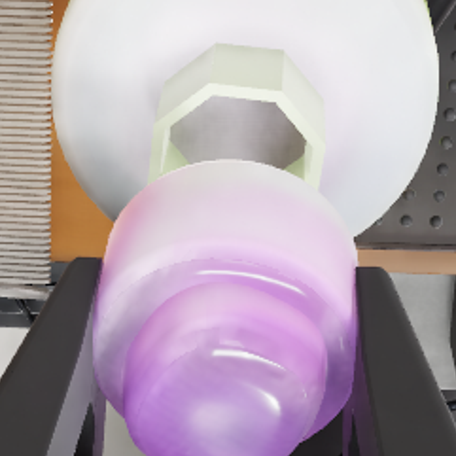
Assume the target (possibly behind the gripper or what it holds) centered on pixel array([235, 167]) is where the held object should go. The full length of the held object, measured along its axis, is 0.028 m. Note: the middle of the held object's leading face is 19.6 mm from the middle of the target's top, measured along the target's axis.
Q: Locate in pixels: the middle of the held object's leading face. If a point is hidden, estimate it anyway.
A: [230, 263]
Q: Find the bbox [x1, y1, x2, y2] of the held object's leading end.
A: [106, 155, 357, 359]
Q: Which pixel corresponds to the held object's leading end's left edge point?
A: [107, 253]
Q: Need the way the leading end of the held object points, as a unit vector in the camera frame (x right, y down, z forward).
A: [0.14, -0.58, 0.80]
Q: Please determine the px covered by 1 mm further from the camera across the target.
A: 7.5
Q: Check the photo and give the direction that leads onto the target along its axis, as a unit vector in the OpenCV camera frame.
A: [0.13, -0.49, 0.86]
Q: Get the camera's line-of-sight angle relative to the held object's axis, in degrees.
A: 35.0 degrees
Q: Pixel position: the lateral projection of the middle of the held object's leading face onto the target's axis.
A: [229, 242]
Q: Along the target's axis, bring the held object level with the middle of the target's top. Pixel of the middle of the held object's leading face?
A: [236, 187]
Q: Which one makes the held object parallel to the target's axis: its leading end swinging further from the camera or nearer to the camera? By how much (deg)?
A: Further, 6.3 degrees
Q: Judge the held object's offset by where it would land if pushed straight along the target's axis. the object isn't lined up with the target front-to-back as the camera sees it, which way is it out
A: back, away from the camera
